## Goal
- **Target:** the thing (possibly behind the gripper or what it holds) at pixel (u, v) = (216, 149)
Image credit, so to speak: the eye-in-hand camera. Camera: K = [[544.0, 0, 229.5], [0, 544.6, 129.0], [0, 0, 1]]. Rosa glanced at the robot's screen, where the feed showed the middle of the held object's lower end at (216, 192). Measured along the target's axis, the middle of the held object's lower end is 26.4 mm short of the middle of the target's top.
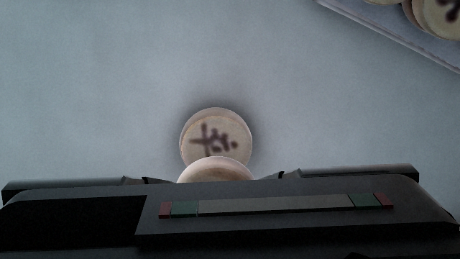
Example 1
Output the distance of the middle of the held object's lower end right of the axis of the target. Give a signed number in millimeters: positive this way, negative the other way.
-0.5

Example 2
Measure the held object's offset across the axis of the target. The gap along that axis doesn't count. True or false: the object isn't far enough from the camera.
False

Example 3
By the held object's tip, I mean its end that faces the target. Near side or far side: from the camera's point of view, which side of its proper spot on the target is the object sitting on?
Far side

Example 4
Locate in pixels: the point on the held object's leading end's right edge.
(257, 190)

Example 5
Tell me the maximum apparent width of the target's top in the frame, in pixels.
72

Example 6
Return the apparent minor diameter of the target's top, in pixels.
65

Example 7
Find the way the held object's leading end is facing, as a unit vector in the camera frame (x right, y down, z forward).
[-0.03, -0.33, 0.94]

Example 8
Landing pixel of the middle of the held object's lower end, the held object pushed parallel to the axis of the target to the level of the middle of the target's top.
(215, 159)

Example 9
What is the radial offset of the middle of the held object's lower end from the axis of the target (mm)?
3.9
